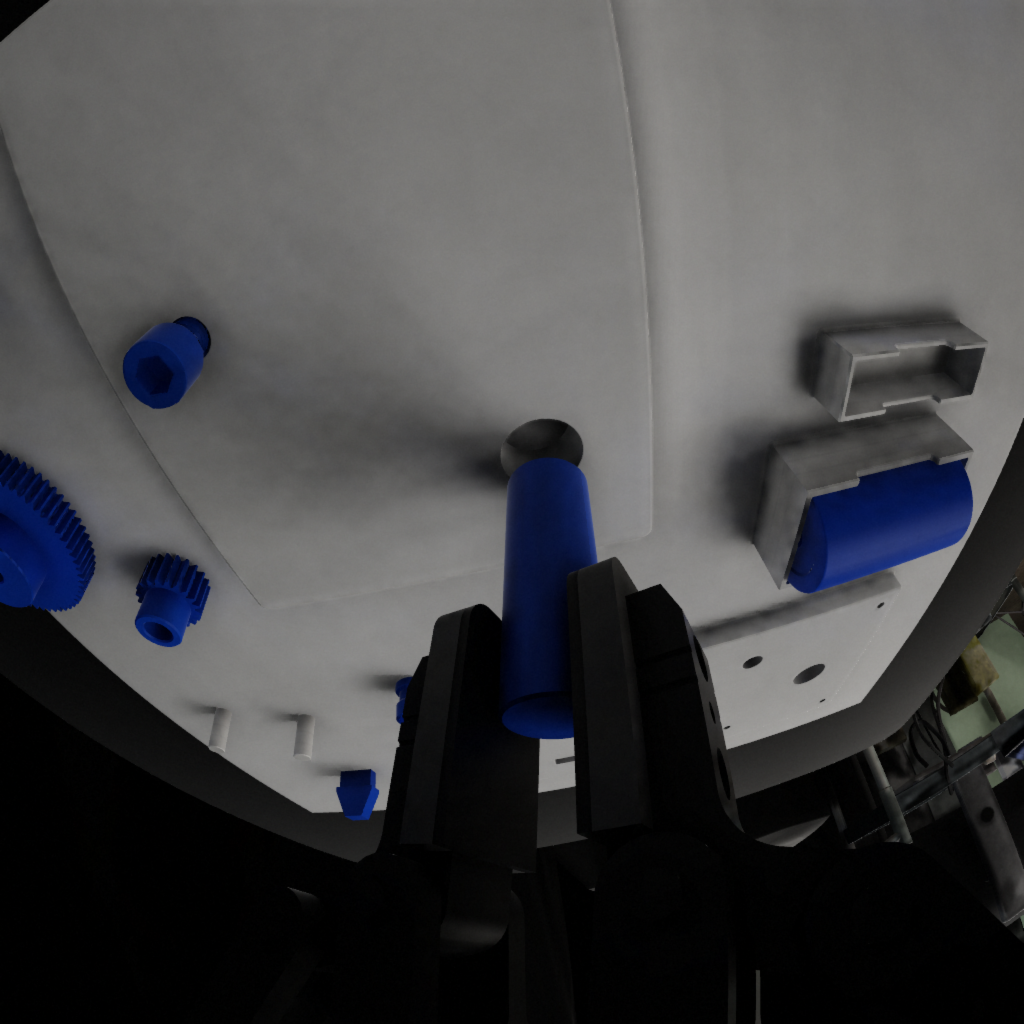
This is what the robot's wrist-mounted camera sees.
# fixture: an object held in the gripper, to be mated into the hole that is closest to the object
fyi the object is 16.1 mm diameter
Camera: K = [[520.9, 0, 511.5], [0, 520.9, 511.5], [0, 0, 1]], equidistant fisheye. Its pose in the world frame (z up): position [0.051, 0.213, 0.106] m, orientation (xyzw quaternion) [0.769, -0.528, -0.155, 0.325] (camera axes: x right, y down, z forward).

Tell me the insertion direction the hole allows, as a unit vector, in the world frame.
[0.00, 0.00, -1.00]

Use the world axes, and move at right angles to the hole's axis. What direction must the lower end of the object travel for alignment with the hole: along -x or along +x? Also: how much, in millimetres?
+x, 3.7 mm

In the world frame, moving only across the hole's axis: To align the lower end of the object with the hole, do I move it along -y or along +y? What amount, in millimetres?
+y, 1.9 mm

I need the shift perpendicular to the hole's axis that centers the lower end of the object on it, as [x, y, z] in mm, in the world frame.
[3.7, 1.9, 0.0]

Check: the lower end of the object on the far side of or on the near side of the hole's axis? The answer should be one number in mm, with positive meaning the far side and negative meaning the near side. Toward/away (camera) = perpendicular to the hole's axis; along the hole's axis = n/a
4.1

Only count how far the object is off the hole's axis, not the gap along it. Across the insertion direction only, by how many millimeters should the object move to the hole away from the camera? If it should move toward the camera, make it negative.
-4.1 mm

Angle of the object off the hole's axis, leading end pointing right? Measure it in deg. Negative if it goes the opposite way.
7

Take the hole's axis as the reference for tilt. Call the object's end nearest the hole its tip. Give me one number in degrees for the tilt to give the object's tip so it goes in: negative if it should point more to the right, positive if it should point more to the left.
+7°
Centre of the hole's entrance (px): (542, 454)
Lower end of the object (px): (547, 487)
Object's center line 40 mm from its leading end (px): (554, 664)
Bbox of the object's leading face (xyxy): [507, 456, 587, 516]
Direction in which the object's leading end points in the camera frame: [0.02, -0.69, 0.73]
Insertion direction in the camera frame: [-0.10, -0.66, 0.74]
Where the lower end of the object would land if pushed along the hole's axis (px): (543, 470)
